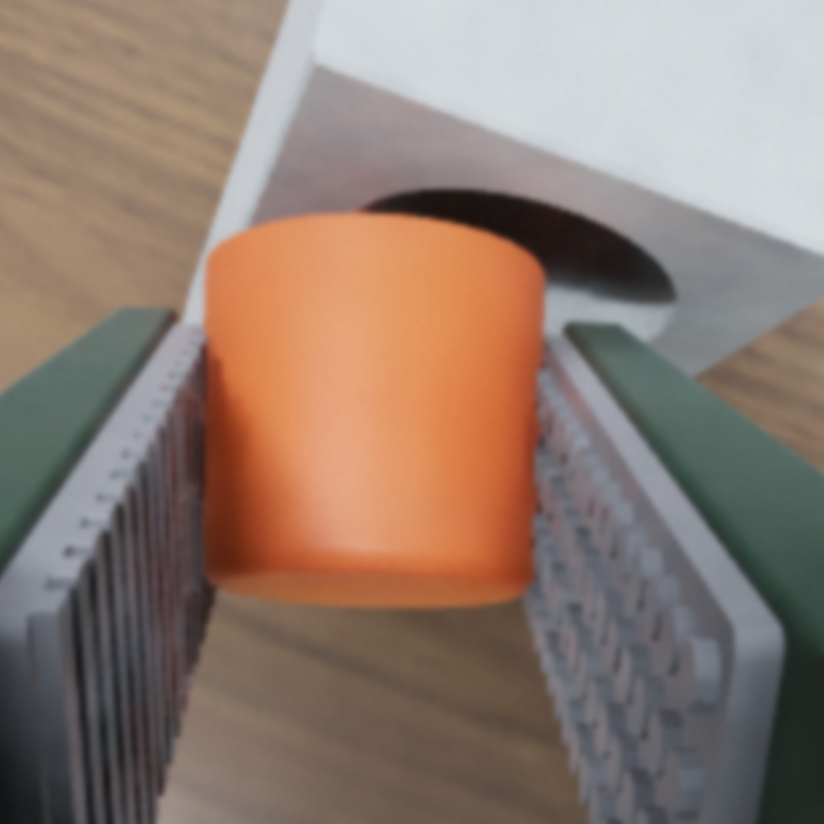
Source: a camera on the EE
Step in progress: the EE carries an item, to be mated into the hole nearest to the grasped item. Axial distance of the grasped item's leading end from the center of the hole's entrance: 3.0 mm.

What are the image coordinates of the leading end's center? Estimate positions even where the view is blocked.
(375, 278)

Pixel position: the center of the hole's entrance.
(507, 280)

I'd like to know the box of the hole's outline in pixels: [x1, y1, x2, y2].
[341, 189, 677, 354]

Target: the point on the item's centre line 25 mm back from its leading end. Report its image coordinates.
(367, 587)

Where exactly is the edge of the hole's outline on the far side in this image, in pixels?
(486, 343)

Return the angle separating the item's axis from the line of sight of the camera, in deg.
71 deg

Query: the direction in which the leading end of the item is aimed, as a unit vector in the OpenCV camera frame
[0.03, -1.00, -0.01]

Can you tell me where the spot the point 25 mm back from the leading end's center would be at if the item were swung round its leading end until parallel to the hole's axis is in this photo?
(307, 575)

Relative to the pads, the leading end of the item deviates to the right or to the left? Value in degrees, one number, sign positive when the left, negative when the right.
-1

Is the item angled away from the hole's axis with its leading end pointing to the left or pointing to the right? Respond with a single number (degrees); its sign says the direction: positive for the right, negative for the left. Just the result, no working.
-11

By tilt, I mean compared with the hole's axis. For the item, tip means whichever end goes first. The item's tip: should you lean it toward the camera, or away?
away

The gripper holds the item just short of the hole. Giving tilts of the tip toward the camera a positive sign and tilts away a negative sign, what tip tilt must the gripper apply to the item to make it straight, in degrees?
-5°

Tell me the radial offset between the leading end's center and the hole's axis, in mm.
11 mm
